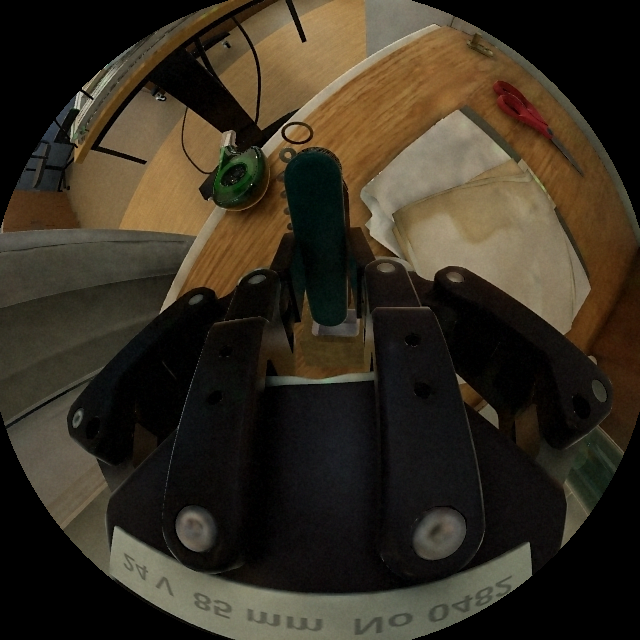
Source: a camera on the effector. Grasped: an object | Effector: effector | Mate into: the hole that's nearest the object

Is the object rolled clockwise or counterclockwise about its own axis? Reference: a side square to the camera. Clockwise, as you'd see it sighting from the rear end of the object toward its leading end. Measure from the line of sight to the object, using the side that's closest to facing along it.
Clockwise
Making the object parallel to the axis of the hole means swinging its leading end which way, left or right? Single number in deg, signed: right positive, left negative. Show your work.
Leading end at (330, 318)
50 mm back along its center line: (321, 244)
If it were straight, that would be at (322, 240)
The difference has a component of 1.1 px left
At about 2.3 px/mm, that's 1.1 / 2.3 = 0.5 mm
Its rear end leans asin(0.5 / 50) = 1° that way, so its leading end points right
So: -1
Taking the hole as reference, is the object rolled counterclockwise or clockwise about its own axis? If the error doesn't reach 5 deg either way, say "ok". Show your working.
Across its leading end, its midline runs from (321, 318) to (339, 318)
Matched to the hole, that would run from (321, 317) to (339, 318)
So it's rolled about 2° counterclockwise
So: ok
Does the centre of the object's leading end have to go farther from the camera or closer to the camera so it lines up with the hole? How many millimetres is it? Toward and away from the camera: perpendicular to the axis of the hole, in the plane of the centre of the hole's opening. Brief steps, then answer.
Leading end at (330, 318), hole at (336, 321)
Gap along the axis ≈ 4.1 mm
Pushed straight in, it lands at (331, 322)
Its miss has a component of 0.5 px closer to the camera
Scale that way ≈ 1.24 px/mm
Offset = 0.5 / 1.24 = 0.4 mm
So: Farther, 0.4 mm
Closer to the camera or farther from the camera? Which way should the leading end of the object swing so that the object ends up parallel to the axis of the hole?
Closer
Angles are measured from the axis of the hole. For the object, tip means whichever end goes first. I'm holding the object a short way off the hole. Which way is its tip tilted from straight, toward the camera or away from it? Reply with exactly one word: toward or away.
away
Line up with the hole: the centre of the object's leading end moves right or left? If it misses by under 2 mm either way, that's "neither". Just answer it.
Right
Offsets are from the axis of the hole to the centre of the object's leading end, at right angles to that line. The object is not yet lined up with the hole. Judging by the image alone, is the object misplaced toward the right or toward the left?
Toward the left
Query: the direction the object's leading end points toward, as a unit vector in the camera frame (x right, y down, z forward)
[0.11, 0.62, 0.77]
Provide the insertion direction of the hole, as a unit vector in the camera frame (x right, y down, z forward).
[0.11, 0.68, 0.72]
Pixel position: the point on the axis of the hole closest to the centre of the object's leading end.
(335, 317)
